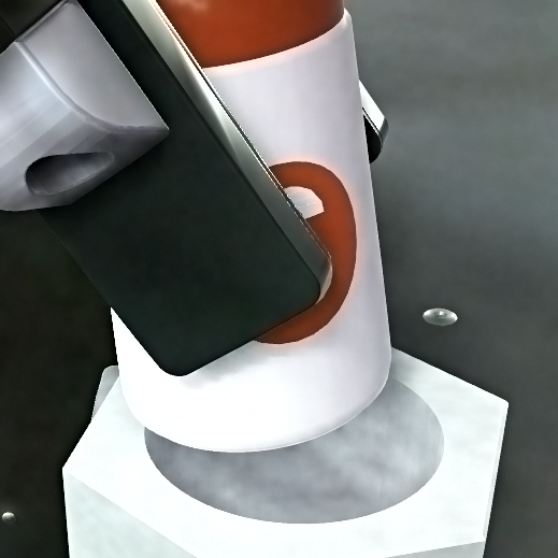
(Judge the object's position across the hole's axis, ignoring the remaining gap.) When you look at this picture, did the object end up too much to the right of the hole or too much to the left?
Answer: left
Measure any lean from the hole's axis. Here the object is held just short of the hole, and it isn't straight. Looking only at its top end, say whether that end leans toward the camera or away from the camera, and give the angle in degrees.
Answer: Away from the camera, 2°
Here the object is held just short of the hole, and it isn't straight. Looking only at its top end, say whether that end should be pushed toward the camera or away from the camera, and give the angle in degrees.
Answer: Toward the camera, 2°
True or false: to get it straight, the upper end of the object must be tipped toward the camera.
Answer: True
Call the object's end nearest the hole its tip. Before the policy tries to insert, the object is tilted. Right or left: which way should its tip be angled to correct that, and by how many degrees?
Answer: Left, 8 degrees
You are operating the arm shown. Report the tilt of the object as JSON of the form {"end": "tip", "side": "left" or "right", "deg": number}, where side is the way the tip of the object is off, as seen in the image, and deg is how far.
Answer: {"end": "tip", "side": "right", "deg": 8}
